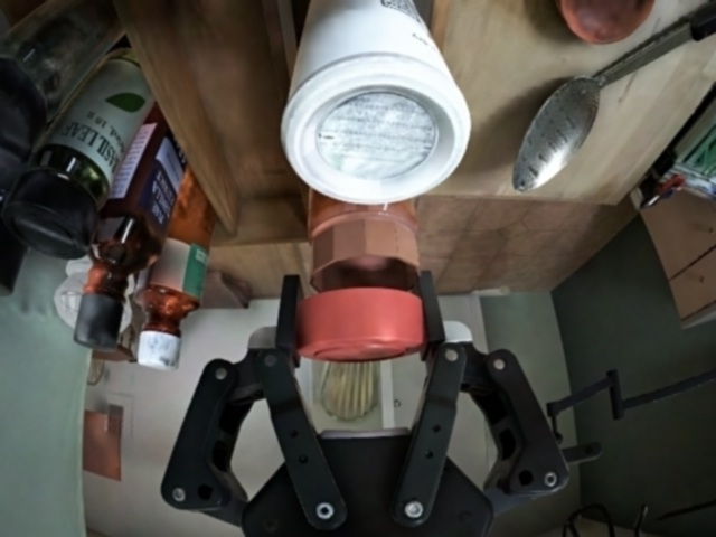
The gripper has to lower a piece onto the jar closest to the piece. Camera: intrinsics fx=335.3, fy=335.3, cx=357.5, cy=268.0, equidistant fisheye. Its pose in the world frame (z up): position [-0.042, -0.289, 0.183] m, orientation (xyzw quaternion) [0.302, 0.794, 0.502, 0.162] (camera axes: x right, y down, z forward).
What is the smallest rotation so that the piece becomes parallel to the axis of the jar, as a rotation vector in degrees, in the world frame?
[2, -2, 0]
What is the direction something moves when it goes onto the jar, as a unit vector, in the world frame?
[0.00, 0.00, -1.00]
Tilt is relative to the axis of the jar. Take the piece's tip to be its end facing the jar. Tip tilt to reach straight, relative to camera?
2° away from the camera.
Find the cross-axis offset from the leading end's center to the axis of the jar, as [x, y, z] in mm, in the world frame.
[-5.8, -1.3, 0.0]
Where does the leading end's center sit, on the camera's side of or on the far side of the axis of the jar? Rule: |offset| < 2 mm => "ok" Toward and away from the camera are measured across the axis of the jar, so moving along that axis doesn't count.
far side
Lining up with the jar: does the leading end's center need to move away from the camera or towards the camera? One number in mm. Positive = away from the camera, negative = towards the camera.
-5
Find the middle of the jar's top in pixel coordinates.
(365, 281)
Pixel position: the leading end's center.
(358, 309)
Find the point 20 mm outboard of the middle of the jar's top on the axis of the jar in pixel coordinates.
(368, 324)
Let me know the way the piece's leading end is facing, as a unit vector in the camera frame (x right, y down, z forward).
[-0.04, -0.91, 0.41]
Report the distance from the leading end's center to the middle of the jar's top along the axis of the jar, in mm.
11
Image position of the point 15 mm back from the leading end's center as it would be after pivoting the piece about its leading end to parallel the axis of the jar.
(360, 342)
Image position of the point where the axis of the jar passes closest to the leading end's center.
(367, 305)
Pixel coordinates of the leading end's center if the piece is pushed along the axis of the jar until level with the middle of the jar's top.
(357, 286)
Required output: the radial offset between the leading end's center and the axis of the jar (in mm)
6
